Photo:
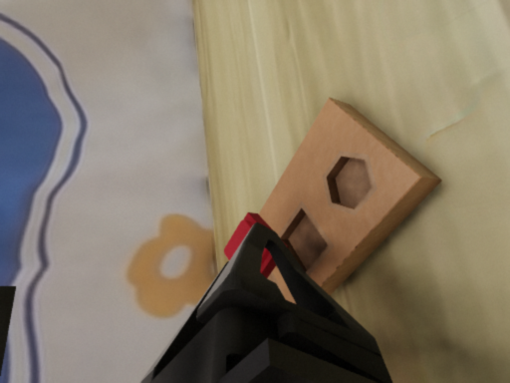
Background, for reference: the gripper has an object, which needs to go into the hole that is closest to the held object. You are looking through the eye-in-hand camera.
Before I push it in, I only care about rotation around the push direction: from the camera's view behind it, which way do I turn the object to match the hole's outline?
Clockwise
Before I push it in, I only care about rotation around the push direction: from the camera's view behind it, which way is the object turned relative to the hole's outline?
Counterclockwise
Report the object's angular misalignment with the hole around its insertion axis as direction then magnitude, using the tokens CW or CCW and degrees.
CCW 9
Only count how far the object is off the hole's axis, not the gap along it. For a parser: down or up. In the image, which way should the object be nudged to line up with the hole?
up
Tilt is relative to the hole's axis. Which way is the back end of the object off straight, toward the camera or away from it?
Toward the camera, by 12°.
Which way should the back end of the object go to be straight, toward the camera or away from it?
Away from the camera, by 12°.
